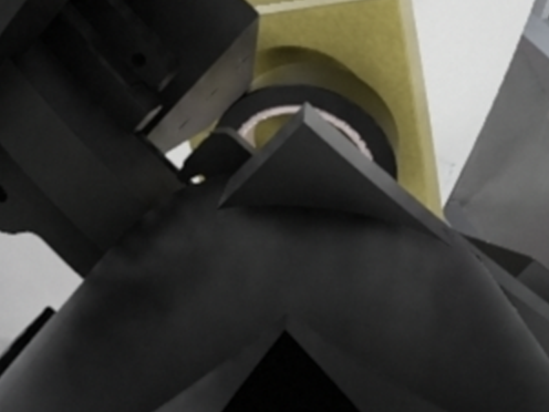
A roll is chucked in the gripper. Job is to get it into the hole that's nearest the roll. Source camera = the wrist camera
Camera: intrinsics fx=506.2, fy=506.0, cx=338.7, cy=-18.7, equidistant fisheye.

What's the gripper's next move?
Tilt the roll's rear end 6° left and 2° up in the image, pivoting on its leading end. Shift the roll 6.7 mm left and 2.5 mm up in the image. Then push it straight in.
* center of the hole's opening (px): (295, 129)
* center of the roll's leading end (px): (312, 143)
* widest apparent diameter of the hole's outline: 172 px
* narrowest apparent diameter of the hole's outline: 149 px
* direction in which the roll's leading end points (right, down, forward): [0.13, -0.14, 0.98]
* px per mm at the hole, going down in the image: 2.8
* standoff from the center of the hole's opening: 3.8 mm
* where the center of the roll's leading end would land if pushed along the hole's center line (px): (316, 139)
